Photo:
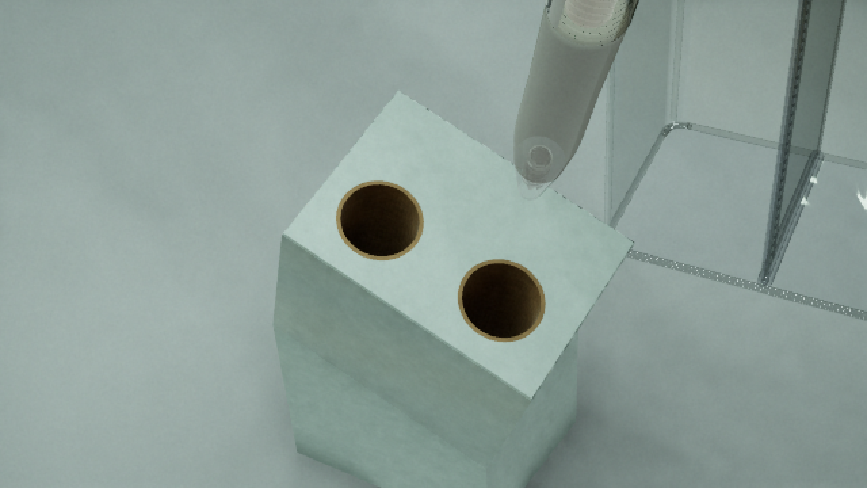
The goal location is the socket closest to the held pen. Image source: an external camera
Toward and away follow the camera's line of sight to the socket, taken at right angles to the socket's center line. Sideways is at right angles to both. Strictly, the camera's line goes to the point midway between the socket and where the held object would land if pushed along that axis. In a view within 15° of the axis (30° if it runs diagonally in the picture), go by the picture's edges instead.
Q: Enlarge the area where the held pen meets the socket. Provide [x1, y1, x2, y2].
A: [300, 40, 700, 440]
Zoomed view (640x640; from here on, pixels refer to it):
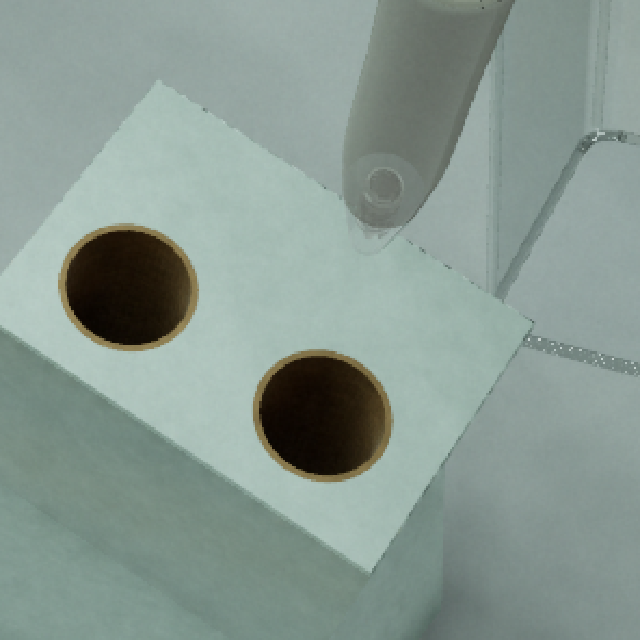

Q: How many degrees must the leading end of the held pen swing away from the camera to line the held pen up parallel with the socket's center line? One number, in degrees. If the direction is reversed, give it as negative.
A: -5

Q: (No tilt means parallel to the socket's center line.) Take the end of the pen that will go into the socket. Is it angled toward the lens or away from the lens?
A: Away from the lens
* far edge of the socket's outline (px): [347, 362]

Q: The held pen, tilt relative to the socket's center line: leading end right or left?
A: right
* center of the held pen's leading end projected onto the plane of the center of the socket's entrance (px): [313, 356]
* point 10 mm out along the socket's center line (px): [340, 379]
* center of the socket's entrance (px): [322, 415]

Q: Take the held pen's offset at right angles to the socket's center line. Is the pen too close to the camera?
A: No.

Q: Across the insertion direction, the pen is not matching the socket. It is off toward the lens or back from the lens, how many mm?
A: Back from the lens, 6.0 mm.
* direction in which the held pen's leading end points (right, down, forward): [-0.06, 0.35, 0.93]
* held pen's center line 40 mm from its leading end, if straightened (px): [465, 25]
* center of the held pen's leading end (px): [367, 240]
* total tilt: 6°
